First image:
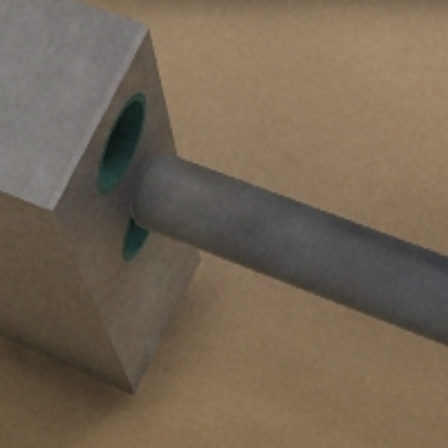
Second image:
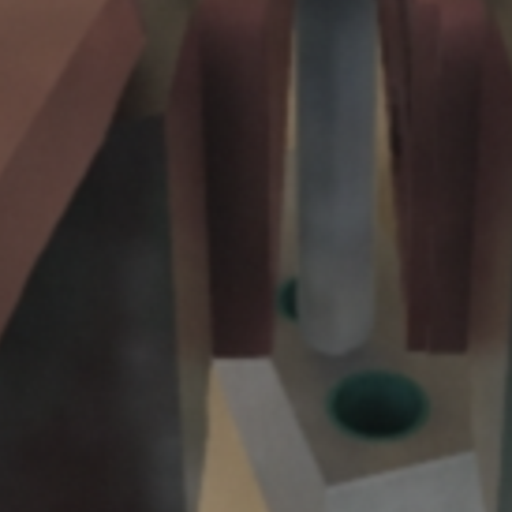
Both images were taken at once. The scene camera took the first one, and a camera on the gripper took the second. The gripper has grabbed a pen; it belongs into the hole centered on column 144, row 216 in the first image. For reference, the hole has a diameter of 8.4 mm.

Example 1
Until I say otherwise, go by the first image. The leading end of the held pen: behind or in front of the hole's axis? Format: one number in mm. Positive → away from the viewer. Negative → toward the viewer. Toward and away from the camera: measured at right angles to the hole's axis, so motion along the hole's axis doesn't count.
-6.3

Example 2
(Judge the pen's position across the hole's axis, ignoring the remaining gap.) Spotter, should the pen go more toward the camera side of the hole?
No

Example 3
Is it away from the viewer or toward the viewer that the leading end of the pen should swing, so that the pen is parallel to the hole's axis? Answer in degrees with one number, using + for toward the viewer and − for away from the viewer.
-1
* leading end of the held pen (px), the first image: (143,186)
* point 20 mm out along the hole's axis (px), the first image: (326,288)
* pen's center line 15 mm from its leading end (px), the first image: (285,240)
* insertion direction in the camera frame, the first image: [-0.86, -0.38, 0.35]
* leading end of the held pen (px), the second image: (335,334)
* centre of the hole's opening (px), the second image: (321,298)
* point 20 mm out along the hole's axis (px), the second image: (322,134)
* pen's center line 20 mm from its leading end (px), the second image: (336,163)
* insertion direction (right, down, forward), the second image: [-0.02, 0.92, 0.39]
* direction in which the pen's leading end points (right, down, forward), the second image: [-0.01, 0.92, 0.38]
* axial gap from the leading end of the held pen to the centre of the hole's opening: 0.5 mm
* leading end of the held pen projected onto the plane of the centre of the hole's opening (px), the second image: (335,338)
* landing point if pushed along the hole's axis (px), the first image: (139,184)
